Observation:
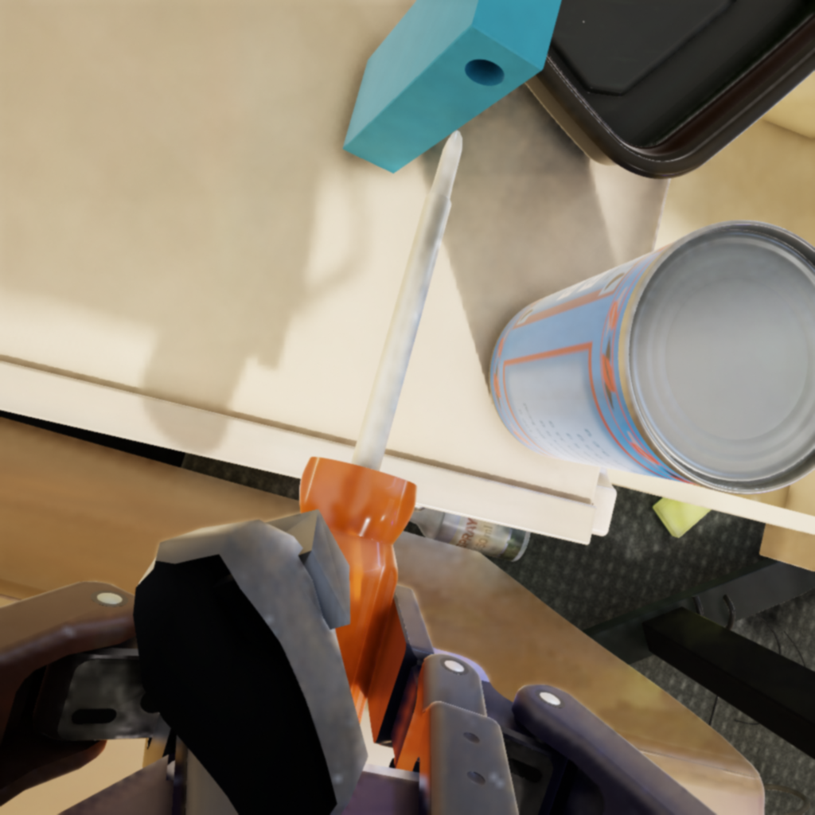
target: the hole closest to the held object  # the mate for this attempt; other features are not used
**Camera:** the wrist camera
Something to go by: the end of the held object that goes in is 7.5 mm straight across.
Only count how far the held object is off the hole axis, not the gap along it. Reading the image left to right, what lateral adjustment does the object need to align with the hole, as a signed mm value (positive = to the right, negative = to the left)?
+3.0 mm

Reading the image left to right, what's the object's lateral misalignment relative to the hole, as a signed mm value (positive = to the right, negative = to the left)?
-3.0 mm

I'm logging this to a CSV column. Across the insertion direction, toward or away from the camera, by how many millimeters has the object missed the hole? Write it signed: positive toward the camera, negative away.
3.2

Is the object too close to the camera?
Yes.

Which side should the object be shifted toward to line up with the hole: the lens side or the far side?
the far side

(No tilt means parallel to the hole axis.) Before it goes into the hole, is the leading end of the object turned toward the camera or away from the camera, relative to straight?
away
